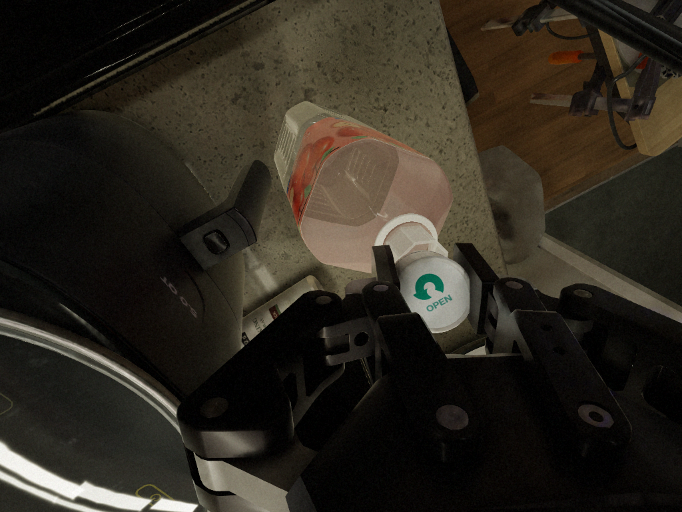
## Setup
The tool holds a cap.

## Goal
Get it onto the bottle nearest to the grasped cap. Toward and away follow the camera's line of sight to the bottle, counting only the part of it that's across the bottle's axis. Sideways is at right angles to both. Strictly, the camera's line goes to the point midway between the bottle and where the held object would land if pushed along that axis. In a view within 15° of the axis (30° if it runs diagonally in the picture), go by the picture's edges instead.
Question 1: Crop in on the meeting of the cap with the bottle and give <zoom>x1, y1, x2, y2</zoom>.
<zoom>350, 230, 480, 360</zoom>
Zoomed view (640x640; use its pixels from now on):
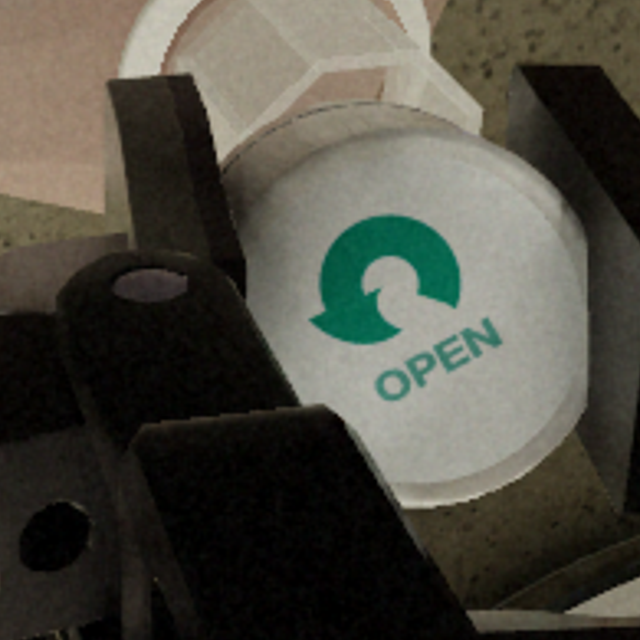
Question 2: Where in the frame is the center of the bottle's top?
(358, 171)
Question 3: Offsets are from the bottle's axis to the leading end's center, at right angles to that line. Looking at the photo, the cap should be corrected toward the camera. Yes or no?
Yes
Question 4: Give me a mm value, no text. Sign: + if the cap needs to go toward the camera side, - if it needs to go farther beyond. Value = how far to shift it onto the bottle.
1.7
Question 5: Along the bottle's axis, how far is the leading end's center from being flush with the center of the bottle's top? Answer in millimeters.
9.0 mm
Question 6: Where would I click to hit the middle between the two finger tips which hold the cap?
(343, 175)
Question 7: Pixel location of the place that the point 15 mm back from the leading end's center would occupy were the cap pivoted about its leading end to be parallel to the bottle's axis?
(432, 370)
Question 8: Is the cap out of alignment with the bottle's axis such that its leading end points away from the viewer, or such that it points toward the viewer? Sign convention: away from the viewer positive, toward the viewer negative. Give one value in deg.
+25
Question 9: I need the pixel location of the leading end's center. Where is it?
(356, 277)
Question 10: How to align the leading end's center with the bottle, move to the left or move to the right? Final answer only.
Right
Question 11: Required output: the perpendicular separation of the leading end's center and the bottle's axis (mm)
6.5
